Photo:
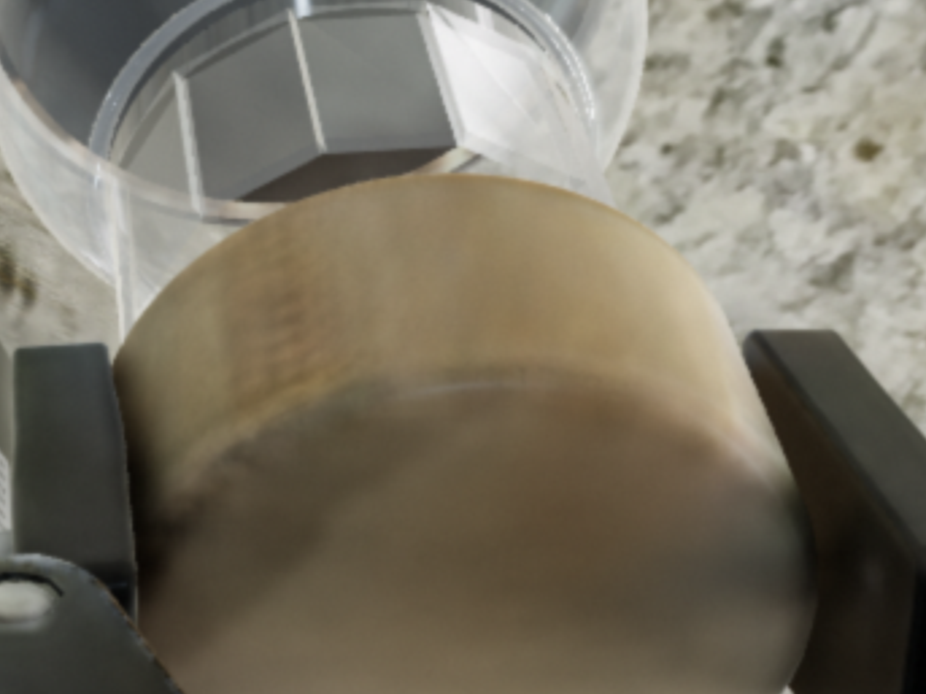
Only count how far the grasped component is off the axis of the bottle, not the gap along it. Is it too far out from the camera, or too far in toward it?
Too far in toward the camera, 2.1 mm.
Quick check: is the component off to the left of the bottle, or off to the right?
It's off to the right.
